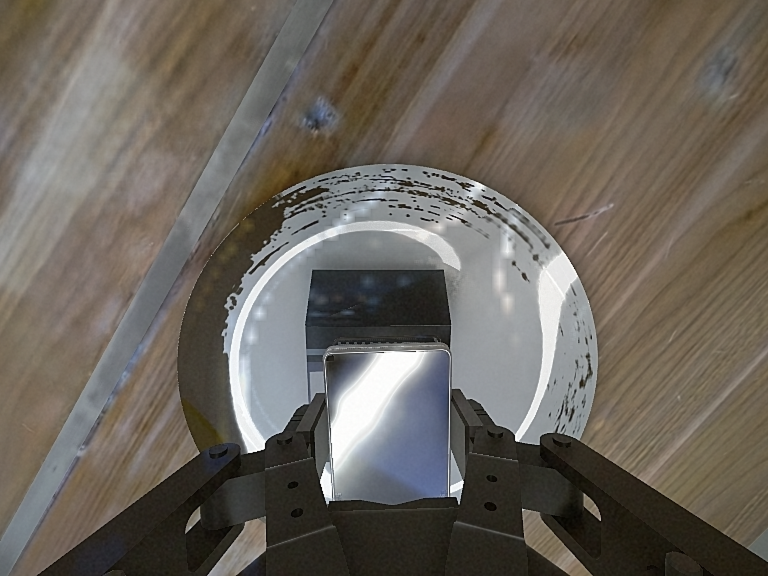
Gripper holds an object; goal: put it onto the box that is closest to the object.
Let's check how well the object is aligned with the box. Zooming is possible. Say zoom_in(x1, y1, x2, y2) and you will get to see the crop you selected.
zoom_in(270, 210, 590, 530)
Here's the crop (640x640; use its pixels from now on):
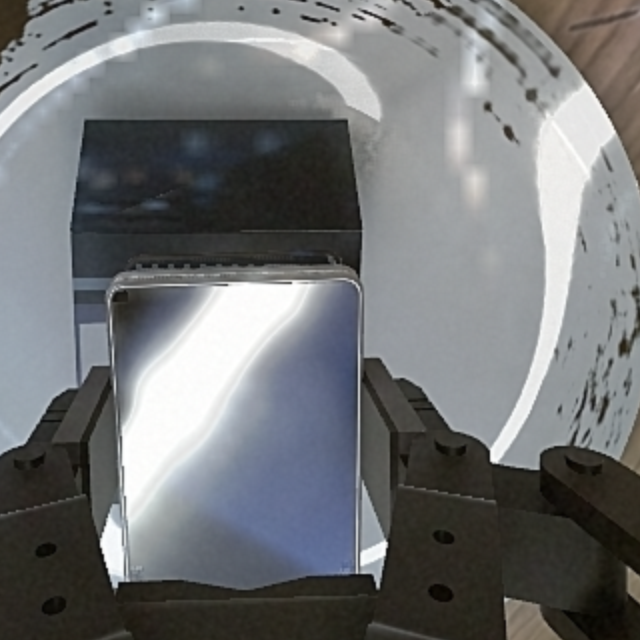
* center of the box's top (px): [217, 371]
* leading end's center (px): [236, 395]
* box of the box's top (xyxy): [68, 225, 364, 507]
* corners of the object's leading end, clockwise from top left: [124, 253], [341, 247], [339, 523], [141, 530]
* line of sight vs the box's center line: 29 degrees
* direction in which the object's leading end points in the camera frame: [-0.01, -0.19, 0.98]
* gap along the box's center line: 20.9 mm
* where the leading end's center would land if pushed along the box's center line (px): [234, 353]
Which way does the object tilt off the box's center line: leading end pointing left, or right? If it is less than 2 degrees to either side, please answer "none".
none
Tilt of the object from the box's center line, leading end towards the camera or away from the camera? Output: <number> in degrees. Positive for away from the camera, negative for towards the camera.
-1
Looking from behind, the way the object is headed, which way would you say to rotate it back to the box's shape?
Clockwise.
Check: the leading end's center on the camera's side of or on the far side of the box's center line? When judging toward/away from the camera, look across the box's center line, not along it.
camera's side
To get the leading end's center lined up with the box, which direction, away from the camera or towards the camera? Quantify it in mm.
away, 5.1 mm
